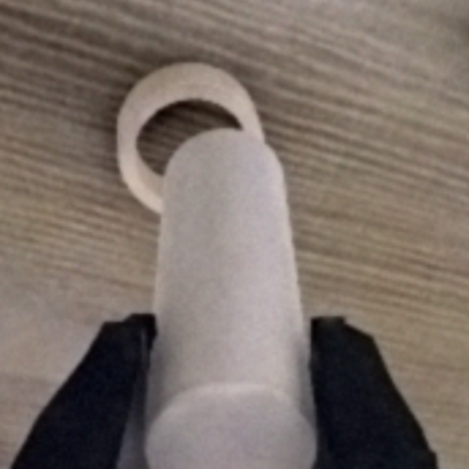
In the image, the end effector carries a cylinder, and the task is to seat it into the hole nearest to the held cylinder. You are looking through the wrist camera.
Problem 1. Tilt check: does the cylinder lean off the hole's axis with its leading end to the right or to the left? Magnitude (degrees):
right, 6°
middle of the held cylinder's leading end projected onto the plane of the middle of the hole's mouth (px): (211, 131)
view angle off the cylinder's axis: 29°
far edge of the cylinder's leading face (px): (233, 234)
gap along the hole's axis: 30.2 mm
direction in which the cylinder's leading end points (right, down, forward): [0.02, -0.66, 0.76]
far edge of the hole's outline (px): (202, 205)
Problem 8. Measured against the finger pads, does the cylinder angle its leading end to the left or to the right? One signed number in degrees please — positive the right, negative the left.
-1
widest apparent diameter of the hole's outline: 115 px
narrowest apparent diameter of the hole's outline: 105 px
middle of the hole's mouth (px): (191, 155)
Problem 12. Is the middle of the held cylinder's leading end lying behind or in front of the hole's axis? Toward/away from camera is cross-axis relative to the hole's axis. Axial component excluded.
in front
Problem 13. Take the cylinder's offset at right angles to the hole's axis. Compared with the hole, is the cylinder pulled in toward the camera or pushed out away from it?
Pulled in
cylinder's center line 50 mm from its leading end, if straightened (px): (251, 303)
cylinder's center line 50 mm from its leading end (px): (227, 306)
